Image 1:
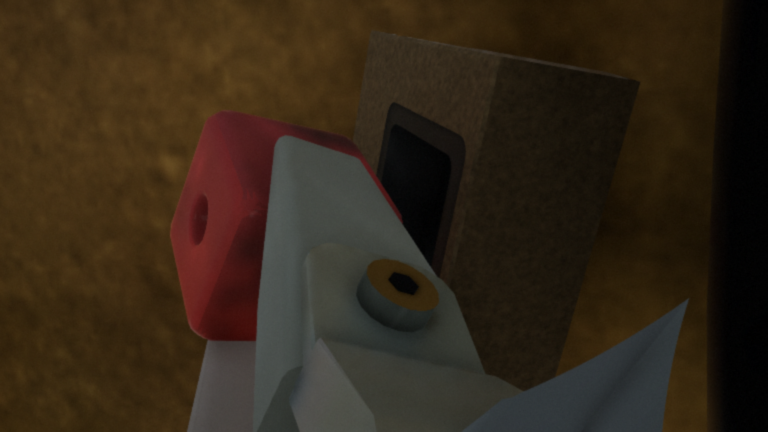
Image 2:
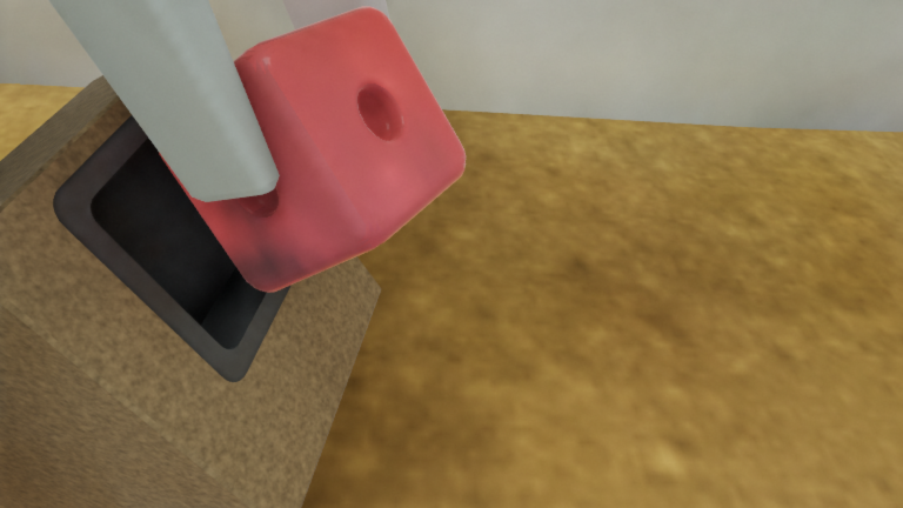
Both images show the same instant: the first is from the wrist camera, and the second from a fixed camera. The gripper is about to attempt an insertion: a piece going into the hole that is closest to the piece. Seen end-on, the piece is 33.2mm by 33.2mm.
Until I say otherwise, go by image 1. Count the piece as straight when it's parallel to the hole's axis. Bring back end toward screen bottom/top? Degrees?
Toward screen bottom, 2.9°

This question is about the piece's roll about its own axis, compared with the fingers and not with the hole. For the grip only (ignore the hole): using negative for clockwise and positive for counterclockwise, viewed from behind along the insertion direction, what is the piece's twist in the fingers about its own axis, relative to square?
-2.4°

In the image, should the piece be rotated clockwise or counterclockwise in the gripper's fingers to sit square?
counterclockwise

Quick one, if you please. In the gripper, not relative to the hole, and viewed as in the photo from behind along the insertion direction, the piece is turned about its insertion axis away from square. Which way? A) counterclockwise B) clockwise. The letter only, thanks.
B

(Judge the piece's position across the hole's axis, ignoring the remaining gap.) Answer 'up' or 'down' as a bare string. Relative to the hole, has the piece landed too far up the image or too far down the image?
down

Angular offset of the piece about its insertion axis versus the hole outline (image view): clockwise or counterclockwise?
clockwise

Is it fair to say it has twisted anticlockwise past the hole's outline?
No

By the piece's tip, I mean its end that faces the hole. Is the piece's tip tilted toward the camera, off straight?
No.

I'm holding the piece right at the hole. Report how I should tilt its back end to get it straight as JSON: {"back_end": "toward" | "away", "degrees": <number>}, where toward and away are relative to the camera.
{"back_end": "away", "degrees": 13.2}
